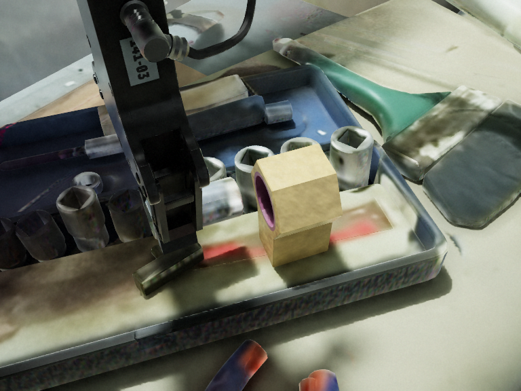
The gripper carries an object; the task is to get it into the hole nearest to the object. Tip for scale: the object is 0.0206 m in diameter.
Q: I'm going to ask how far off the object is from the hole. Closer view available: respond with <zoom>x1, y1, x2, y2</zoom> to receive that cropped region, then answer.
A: <zoom>110, 60, 330, 280</zoom>
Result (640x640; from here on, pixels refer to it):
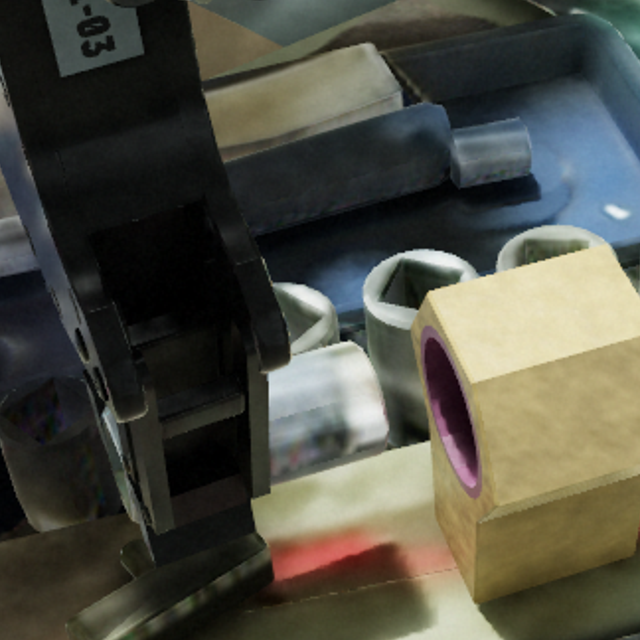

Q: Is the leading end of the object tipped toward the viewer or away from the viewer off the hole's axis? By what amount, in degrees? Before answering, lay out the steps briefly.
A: If it were straight, the object would be seen about 80° from end-on
It's seen about 75° from end-on
Its tail end leans 80 - 75 = 5° toward the viewer, so its leading end points away from the viewer
So: Away, 5°

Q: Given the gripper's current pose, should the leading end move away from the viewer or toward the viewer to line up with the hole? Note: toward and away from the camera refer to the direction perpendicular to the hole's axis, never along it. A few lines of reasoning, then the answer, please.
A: Leading end at [368, 396], hole at [450, 412]
Gap along the axis ≈ 11.3 mm
Pushed straight in, it lands at [428, 379]
Its miss has a component of 11.9 px away from the viewer
Scale that way ≈ 1.19 px/mm
Offset = 11.9 / 1.19 = 10.0 mm
So: Toward
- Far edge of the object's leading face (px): [354, 401]
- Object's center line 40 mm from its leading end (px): [147, 458]
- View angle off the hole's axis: 78°
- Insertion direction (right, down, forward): [0.94, -0.27, 0.21]
